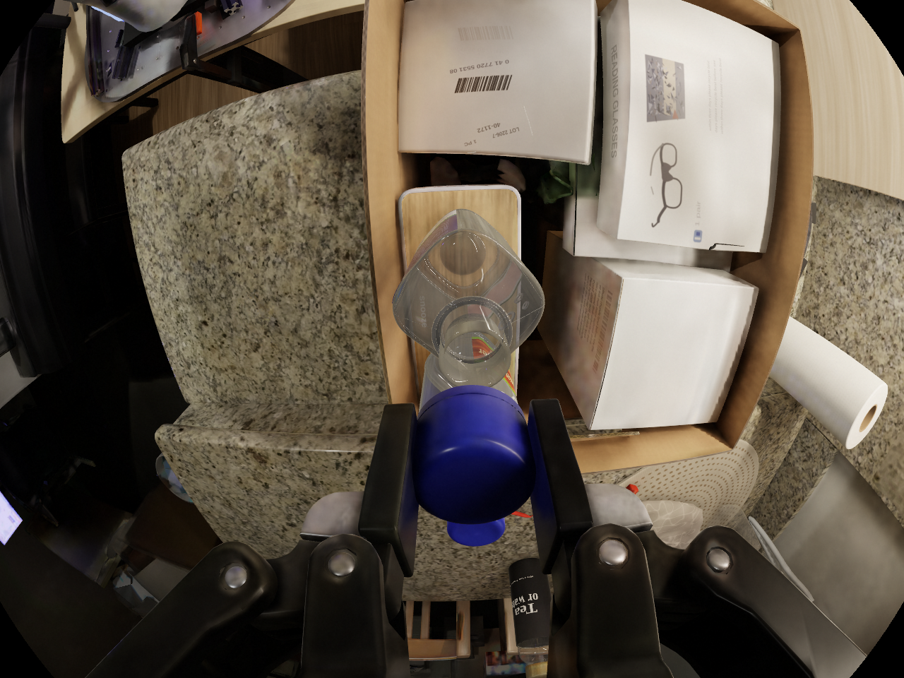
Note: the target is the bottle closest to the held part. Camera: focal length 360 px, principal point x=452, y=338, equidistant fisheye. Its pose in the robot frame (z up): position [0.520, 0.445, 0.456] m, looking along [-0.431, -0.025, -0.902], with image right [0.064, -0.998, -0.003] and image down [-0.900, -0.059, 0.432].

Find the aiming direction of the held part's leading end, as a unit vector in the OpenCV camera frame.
[0.02, -0.41, 0.91]

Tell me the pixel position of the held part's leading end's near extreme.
x=466, y=384

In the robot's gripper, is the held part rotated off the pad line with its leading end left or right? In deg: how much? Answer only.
0°

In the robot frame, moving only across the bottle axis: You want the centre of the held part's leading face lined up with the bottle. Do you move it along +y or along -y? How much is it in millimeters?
2.5 mm -y

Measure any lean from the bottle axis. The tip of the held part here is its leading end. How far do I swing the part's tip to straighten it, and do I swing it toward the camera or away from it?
2°, toward the camera

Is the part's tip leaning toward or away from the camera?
It's leaning away from the camera.

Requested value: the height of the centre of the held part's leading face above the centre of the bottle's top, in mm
33.2

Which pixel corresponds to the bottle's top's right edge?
x=511, y=357

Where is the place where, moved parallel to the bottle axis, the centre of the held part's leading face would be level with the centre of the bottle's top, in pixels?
x=466, y=370

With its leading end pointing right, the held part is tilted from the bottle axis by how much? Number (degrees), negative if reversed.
1

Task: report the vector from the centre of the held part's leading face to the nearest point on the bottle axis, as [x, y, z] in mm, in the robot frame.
[4.1, -2.5, 0.0]

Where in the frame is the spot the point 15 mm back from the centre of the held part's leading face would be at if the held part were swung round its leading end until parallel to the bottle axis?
x=473, y=471

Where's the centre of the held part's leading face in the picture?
x=470, y=431

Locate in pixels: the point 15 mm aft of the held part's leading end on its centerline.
x=472, y=470

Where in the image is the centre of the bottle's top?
x=475, y=360

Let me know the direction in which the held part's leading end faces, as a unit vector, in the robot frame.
[-0.03, -0.02, -1.00]

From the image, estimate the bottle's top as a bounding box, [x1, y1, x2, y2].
[439, 327, 511, 390]

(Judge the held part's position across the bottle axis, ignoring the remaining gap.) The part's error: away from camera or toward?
Away from the camera.

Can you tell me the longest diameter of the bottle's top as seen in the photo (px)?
73

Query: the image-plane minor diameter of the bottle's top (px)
63

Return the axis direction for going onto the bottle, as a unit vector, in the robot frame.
[0.00, 0.00, -1.00]
